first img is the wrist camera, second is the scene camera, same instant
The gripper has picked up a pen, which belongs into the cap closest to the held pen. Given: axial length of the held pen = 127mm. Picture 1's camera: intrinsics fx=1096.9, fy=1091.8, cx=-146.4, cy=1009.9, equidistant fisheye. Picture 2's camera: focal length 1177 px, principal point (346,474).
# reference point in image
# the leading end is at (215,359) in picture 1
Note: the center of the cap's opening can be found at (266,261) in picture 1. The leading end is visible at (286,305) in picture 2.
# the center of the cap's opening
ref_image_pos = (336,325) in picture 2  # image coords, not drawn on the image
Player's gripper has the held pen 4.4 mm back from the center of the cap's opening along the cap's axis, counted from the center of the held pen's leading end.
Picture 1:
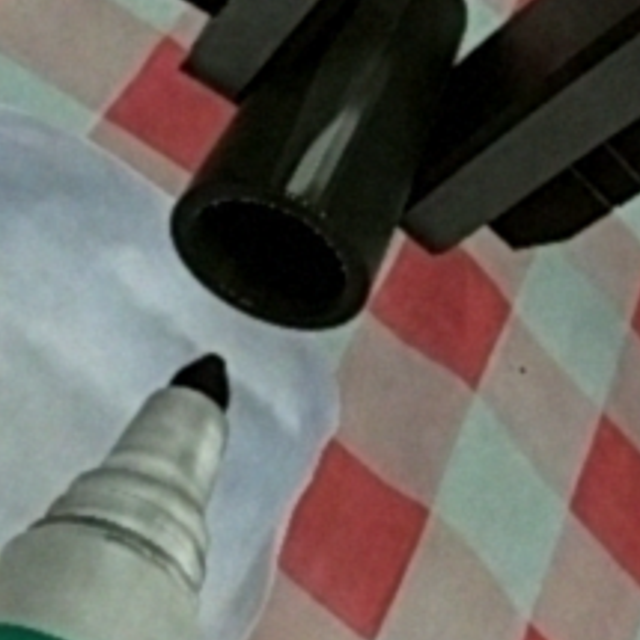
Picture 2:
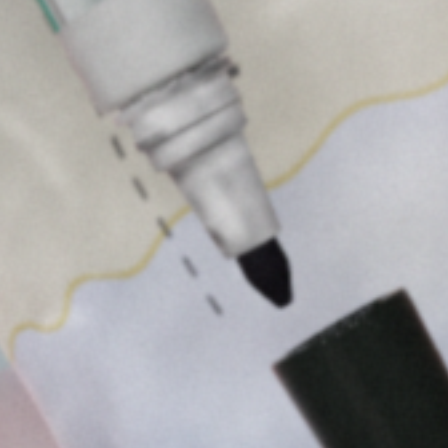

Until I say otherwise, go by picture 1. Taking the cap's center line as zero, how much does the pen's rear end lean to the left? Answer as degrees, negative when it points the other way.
-1

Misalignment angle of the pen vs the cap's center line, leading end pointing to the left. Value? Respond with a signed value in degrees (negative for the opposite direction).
1

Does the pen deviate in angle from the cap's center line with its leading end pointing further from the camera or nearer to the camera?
Further

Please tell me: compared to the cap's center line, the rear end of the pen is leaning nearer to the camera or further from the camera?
Nearer

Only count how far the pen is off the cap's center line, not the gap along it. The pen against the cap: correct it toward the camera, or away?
toward the camera

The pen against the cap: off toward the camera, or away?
away

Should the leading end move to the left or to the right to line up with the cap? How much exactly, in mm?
0.0 mm
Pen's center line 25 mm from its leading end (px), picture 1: (110,578)
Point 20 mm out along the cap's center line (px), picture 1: (170,447)
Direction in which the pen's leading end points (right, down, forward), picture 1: [0.45, -0.89, 0.09]
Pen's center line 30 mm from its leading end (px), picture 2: (150,50)
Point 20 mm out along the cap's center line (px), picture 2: (236,154)
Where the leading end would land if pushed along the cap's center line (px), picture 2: (306,339)
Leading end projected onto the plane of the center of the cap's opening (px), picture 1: (234,323)
